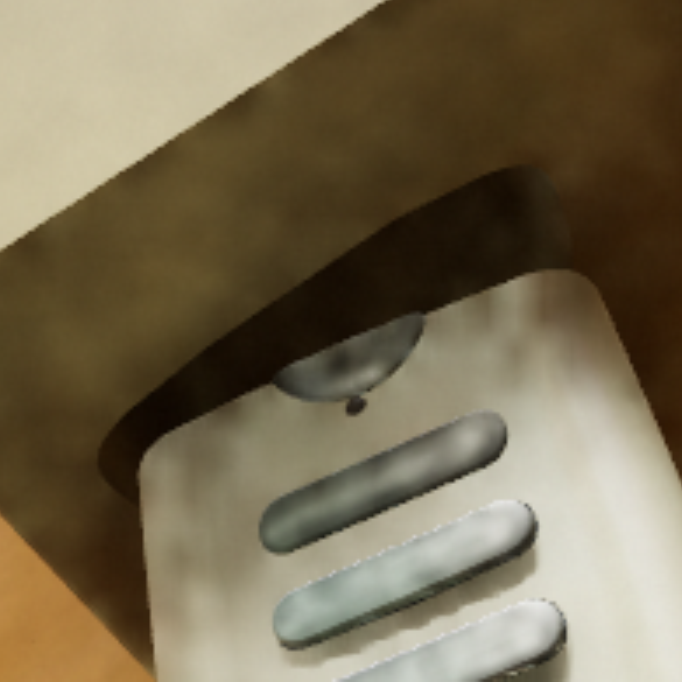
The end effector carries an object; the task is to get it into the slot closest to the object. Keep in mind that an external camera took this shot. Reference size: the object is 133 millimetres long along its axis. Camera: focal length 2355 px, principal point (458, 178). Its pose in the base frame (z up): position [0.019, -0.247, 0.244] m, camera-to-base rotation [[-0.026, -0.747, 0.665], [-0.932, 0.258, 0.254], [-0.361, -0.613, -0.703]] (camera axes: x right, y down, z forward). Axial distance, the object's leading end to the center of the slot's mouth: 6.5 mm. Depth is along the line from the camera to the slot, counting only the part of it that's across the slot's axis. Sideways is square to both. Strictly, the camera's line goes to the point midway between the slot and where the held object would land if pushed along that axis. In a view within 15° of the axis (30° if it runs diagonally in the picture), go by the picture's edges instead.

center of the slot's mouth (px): (350, 358)
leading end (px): (380, 399)
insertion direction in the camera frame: [-0.43, -0.56, 0.71]
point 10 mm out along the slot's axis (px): (391, 422)
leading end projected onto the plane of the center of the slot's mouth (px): (354, 358)
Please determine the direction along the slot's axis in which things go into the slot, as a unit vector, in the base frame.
[0.90, 0.43, 0.00]
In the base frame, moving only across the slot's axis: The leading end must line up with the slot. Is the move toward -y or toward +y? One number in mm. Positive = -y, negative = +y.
-0.3
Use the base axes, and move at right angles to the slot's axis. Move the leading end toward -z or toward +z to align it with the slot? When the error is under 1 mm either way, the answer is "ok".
ok
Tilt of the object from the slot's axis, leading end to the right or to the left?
right
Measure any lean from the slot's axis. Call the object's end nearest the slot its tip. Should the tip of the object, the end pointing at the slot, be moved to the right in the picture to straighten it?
No
